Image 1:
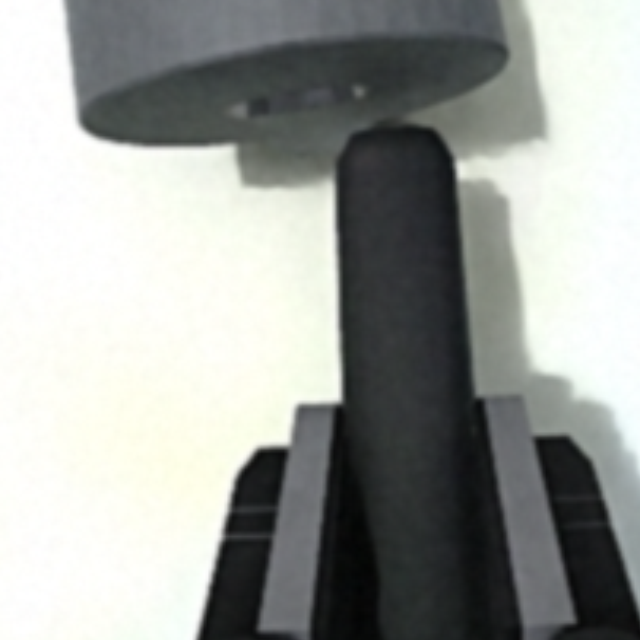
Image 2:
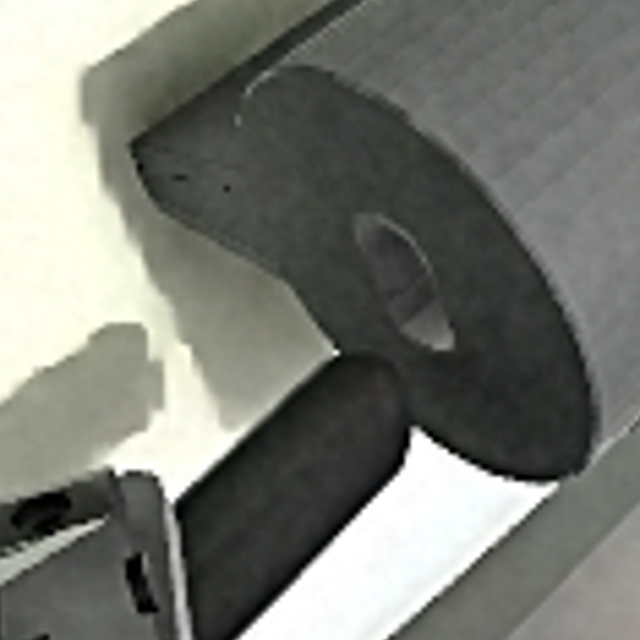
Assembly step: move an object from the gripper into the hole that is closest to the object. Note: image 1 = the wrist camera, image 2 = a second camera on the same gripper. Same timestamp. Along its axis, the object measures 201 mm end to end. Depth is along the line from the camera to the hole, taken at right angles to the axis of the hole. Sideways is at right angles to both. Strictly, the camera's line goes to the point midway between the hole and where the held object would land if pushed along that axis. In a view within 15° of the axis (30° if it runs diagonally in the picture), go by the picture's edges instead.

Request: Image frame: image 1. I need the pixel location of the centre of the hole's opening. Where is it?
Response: (298, 101)

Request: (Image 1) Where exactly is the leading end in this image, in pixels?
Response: (392, 133)

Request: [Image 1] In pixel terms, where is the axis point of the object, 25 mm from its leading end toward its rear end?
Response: (402, 305)

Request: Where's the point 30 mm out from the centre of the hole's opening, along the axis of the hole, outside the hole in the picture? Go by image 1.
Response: (331, 313)

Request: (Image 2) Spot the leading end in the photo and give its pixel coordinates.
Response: (386, 390)

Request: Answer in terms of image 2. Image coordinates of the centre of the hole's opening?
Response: (405, 286)

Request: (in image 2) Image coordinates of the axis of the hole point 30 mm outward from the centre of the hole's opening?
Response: (215, 436)

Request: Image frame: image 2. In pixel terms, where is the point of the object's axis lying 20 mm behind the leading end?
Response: (289, 487)

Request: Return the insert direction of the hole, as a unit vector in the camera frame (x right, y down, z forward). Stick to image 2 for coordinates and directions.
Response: [0.74, -0.50, 0.44]

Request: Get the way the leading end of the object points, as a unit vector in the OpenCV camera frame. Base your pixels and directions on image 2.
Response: [0.60, -0.43, 0.67]

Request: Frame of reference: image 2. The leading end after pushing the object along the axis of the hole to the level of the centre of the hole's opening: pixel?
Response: (423, 360)

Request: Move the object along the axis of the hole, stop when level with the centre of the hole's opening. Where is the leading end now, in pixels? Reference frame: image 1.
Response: (385, 90)

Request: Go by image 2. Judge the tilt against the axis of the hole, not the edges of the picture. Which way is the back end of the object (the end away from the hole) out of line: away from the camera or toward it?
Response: Toward it

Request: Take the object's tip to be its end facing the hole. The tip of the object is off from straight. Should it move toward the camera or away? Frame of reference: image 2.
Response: toward

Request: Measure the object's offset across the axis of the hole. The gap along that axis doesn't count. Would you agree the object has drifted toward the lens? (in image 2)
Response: No

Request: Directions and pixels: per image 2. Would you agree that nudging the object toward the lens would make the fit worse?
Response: No
